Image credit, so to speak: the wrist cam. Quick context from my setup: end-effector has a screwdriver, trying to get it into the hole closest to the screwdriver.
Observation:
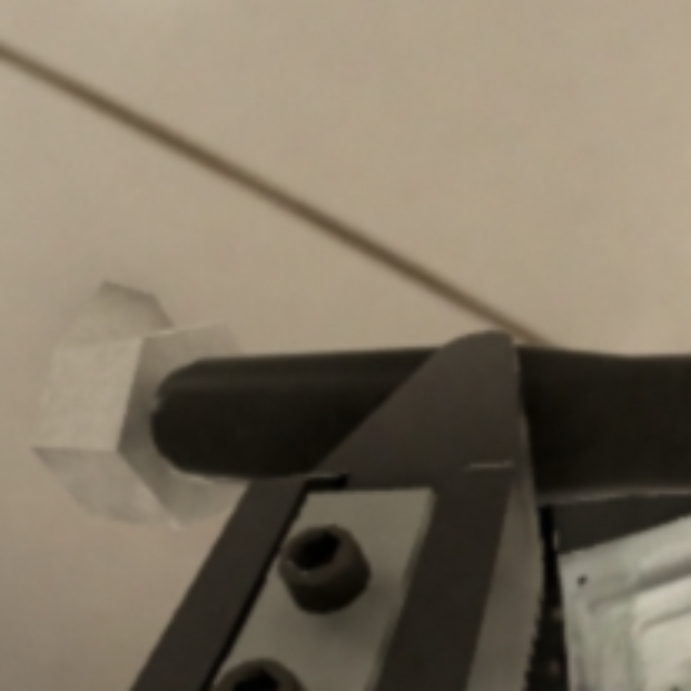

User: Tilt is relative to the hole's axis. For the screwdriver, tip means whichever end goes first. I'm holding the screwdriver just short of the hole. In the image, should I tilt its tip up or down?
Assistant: Down

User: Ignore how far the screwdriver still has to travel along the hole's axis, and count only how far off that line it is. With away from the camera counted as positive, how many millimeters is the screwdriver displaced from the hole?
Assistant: -9.0 mm

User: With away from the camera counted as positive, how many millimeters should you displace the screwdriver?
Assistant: 9.0 mm

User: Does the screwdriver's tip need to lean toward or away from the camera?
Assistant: It needs to lean away from the camera.

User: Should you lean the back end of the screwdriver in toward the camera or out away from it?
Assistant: toward

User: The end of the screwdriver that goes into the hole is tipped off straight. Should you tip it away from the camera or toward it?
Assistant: away
